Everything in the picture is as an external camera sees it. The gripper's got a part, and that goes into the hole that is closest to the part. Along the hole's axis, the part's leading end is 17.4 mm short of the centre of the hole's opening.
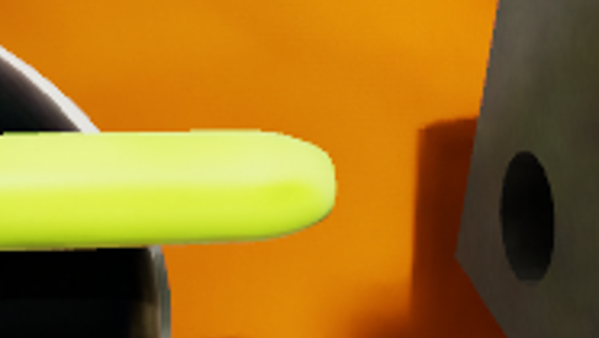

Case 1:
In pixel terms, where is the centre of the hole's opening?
[526, 218]
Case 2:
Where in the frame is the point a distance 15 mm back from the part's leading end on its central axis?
[164, 188]
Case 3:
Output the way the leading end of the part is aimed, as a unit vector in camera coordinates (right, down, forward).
[0.93, -0.05, 0.35]
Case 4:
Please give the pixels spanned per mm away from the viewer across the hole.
4.3
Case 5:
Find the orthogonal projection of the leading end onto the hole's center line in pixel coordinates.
[346, 227]
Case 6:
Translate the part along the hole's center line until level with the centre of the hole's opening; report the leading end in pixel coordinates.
[503, 177]
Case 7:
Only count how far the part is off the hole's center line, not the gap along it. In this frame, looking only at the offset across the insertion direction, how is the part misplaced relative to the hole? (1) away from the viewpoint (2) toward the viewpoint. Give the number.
1
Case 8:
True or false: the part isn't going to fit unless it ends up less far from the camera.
True
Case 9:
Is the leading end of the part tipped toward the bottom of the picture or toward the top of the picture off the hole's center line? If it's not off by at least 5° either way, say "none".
none
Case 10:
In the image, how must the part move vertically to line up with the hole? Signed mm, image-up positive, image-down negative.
-3.9 mm
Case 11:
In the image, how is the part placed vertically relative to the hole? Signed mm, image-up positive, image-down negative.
+3.9 mm
